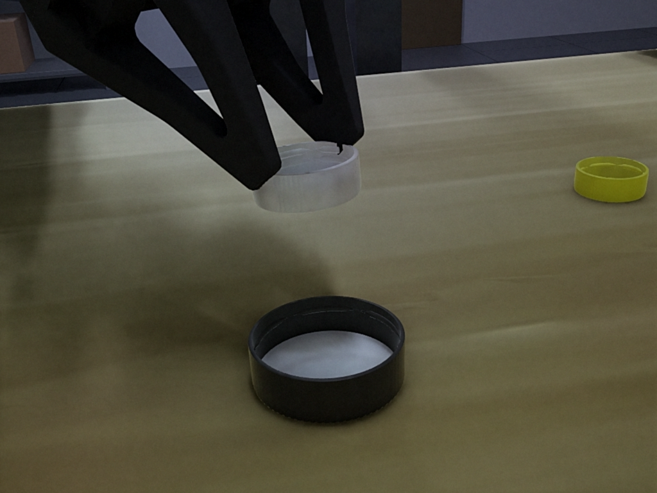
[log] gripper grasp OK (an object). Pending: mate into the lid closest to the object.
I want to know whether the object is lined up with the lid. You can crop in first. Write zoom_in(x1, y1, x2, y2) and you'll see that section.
zoom_in(150, 123, 520, 493)
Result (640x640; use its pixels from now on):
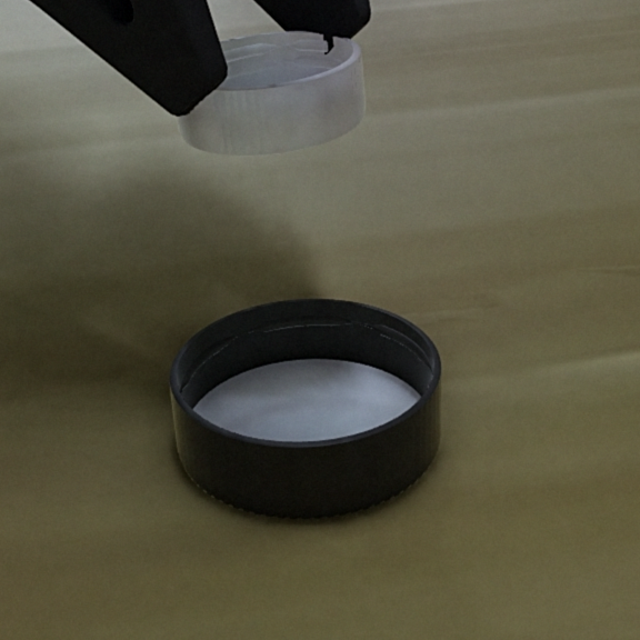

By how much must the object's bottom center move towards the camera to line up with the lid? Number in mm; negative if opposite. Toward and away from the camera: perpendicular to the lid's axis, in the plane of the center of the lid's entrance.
+18

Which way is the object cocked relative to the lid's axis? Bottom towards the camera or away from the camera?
Towards

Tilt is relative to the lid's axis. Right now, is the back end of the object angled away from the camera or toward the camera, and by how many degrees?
Away from the camera, 2 degrees

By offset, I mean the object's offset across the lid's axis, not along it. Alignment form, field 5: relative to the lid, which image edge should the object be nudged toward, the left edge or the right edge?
Right edge

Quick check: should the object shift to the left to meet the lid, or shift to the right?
It should shift to the right.

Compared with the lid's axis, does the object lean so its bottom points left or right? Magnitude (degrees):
3 deg right

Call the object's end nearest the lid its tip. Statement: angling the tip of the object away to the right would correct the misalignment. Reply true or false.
false
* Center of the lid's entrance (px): (305, 364)
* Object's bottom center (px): (272, 123)
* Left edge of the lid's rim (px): (175, 372)
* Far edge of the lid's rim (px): (300, 301)
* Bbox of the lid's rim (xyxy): [176, 301, 433, 441]
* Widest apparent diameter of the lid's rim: 257 px
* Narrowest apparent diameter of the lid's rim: 139 px
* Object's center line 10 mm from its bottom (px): (265, 64)
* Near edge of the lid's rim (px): (310, 441)
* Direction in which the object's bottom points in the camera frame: [0.10, 0.91, 0.40]
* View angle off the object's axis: 71 deg
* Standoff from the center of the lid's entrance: 34 mm
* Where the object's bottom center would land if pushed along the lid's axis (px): (284, 308)
